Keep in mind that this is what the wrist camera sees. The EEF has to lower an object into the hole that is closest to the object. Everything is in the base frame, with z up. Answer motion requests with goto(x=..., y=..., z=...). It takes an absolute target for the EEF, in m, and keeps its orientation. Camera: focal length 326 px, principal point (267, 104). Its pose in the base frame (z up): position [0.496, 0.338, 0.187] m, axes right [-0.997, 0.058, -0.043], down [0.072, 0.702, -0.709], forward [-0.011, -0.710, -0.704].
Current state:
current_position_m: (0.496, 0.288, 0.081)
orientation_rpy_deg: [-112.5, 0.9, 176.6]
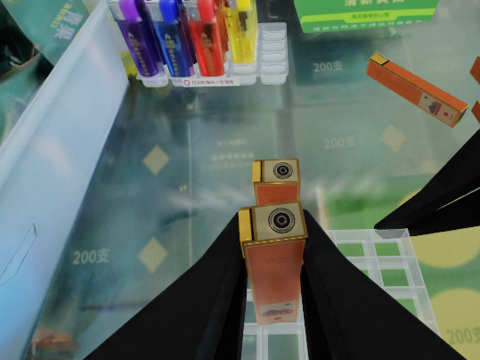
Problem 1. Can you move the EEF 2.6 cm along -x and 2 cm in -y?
goto(x=0.470, y=0.268, z=0.081)
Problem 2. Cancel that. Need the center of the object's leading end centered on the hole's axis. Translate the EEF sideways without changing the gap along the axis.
goto(x=0.493, y=0.285, z=0.081)
